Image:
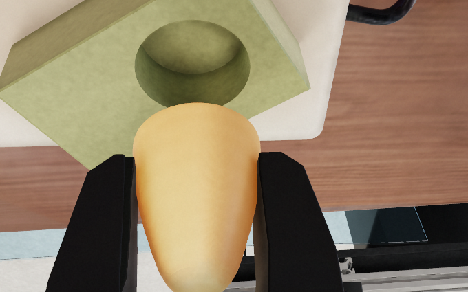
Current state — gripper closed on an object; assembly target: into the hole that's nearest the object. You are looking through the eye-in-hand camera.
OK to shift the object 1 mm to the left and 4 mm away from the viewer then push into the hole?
Not yet. That move goes the wrong way. Tilt the object's rear end 3° toward the viewer, pivoting on its leading end. Shift the object 1 mm to the left and 4 mm toward the viewer. Then push it straight in.
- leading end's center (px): (197, 145)
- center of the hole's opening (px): (193, 69)
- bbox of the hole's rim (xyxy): [134, 19, 250, 112]
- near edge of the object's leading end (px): (196, 100)
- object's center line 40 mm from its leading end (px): (199, 278)
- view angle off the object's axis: 49°
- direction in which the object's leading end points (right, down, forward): [-0.09, -0.73, 0.68]
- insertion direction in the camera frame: [-0.10, -0.69, 0.72]
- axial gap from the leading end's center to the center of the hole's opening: 29 mm
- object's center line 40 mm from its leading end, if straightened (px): (201, 272)
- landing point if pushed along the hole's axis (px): (195, 80)
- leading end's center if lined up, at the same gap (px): (194, 134)
